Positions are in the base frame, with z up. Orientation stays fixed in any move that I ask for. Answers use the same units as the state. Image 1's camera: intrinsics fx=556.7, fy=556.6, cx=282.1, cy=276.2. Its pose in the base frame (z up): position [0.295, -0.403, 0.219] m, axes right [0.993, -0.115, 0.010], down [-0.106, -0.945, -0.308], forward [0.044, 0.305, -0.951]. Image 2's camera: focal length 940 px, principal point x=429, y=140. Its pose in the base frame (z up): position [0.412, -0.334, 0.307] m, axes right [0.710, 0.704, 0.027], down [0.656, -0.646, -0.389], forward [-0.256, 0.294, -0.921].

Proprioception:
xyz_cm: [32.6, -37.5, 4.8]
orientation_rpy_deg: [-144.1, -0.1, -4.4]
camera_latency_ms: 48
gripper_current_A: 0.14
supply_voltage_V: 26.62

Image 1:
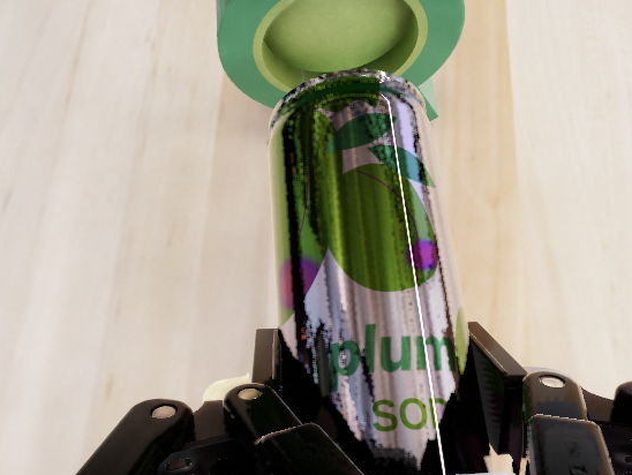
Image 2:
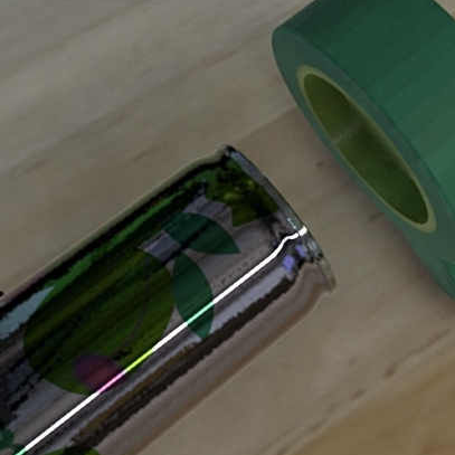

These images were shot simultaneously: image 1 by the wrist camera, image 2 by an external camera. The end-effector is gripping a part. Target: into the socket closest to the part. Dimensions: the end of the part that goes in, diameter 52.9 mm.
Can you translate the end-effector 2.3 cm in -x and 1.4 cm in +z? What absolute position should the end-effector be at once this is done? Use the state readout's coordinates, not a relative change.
[30.3, -37.5, 6.2]
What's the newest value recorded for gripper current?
0.14 A
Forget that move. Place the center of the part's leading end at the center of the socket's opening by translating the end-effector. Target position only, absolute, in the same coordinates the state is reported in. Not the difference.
[32.8, -34.4, 4.8]
